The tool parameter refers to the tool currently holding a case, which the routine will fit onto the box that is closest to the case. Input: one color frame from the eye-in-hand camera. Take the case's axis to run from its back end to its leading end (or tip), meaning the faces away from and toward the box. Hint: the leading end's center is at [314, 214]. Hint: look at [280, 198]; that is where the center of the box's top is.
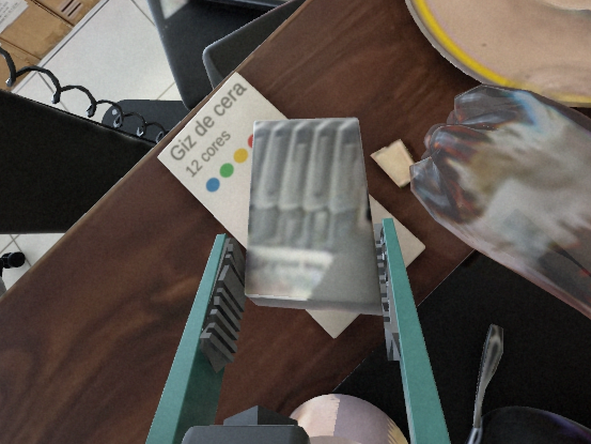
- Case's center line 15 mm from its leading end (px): [308, 201]
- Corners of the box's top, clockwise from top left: [235, 70], [427, 246], [331, 345], [155, 156]
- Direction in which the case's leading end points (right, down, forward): [0.20, 0.46, 0.87]
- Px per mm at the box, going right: 1.5

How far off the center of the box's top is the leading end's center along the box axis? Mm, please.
Hard to tell from this far: roughly 27 to 51 mm. A closer look would help.
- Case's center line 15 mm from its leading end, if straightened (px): [308, 212]
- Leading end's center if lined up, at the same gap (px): [256, 190]
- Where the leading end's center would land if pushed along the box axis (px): [326, 217]

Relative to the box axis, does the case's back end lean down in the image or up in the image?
Up

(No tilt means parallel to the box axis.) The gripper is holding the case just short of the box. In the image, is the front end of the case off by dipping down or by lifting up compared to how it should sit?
down

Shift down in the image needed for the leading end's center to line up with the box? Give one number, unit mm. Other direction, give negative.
-12.5

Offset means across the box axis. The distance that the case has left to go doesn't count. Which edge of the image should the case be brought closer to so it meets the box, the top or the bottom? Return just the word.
top
